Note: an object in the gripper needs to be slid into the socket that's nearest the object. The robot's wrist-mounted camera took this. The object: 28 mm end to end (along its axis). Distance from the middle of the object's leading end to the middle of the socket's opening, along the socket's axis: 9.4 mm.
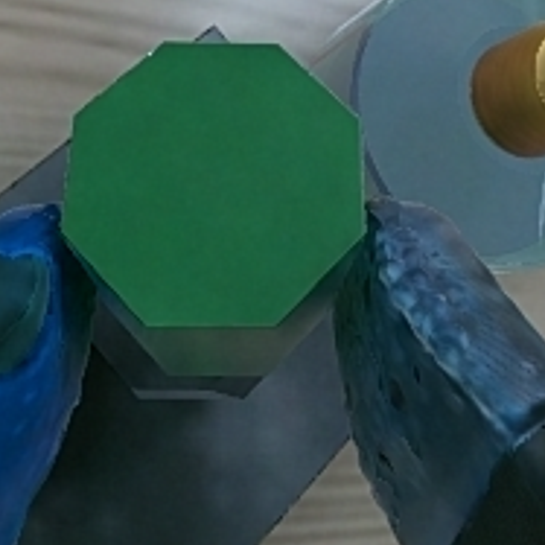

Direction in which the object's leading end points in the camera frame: [-0.06, 0.47, 0.88]
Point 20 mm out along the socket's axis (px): (252, 253)
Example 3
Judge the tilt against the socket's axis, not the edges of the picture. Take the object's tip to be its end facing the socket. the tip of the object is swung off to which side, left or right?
right
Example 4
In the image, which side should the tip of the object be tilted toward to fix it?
Left
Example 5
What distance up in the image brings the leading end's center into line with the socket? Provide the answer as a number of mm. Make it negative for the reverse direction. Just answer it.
0
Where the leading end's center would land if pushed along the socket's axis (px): (200, 263)
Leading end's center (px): (222, 258)
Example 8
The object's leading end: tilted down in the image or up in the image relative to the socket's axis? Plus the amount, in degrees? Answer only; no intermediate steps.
10° down
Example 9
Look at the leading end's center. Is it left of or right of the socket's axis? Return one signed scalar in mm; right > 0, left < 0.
0
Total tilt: 20°
